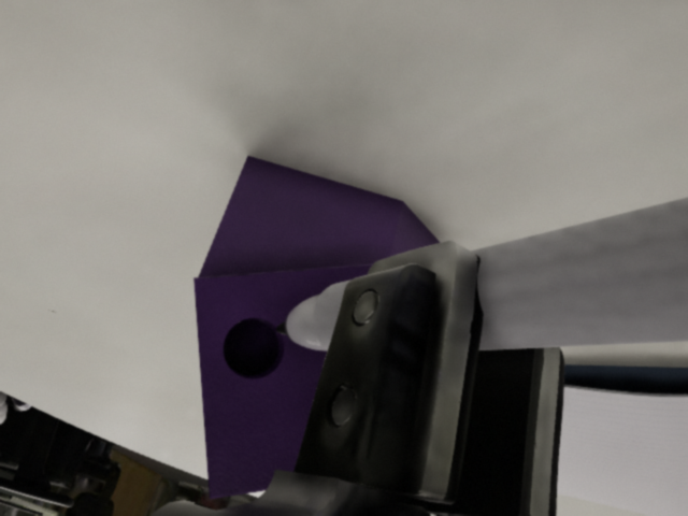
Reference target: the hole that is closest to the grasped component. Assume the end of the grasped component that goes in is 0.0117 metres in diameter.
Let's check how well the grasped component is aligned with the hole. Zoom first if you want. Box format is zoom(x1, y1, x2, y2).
zoom(210, 230, 410, 430)
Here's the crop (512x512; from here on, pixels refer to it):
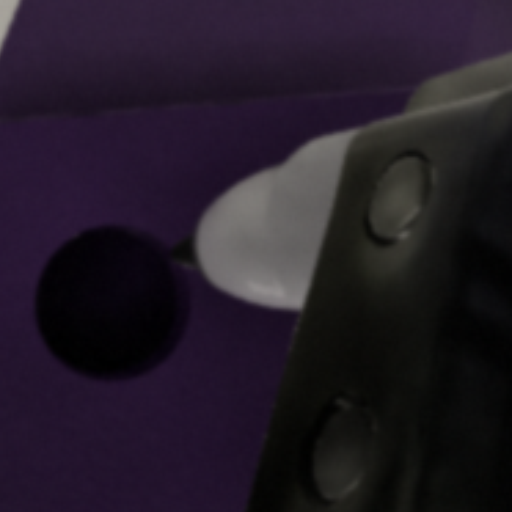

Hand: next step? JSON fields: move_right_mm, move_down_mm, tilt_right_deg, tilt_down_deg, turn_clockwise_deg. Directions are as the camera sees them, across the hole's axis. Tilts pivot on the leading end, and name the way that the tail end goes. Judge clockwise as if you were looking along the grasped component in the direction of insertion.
{"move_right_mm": -6.0, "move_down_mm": 5.1, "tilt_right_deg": -24, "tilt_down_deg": 3, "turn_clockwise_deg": 0}

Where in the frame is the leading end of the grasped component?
[184, 252]

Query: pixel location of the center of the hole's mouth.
[113, 302]

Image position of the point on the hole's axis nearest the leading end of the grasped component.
[122, 304]

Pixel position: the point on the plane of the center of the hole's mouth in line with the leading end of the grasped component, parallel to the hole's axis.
[171, 254]
